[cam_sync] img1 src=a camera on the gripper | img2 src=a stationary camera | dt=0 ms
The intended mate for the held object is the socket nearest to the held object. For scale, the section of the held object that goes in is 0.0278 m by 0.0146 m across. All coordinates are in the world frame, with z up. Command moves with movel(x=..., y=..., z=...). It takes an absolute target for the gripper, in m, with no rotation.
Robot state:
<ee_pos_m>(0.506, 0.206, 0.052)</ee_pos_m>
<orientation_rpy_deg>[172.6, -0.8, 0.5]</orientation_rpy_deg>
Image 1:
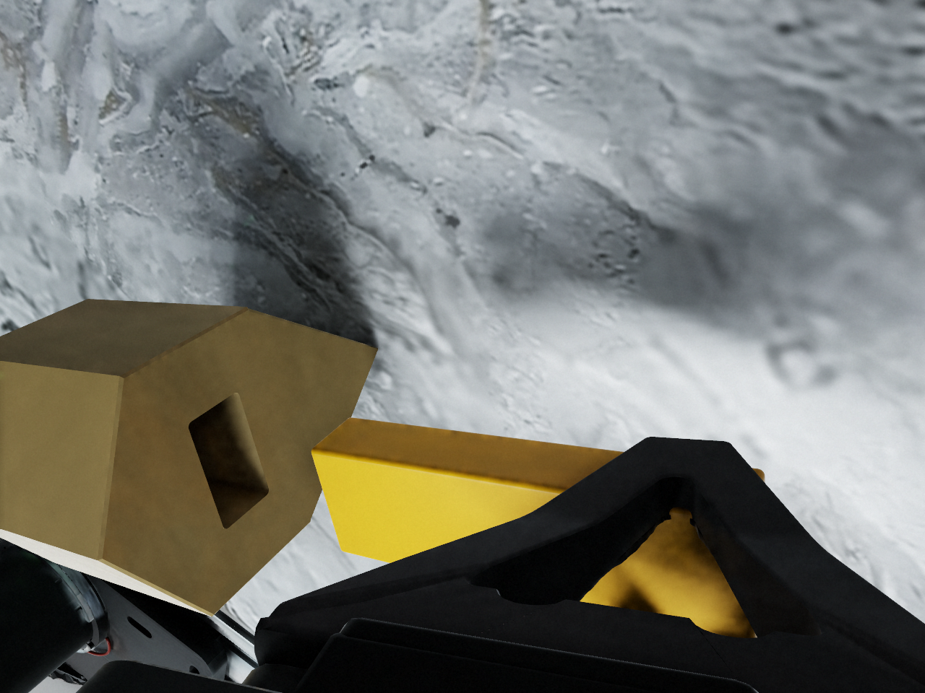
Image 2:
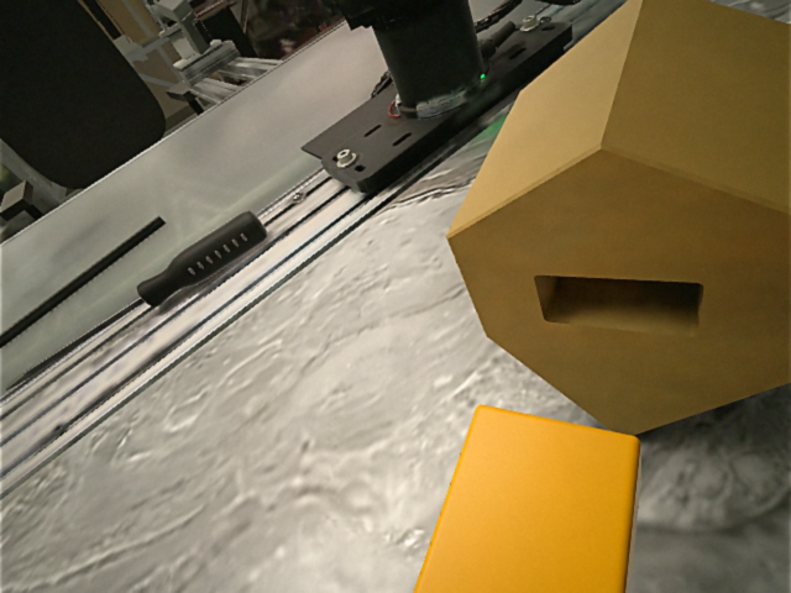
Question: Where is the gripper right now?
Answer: (0.506, 0.206, 0.052)
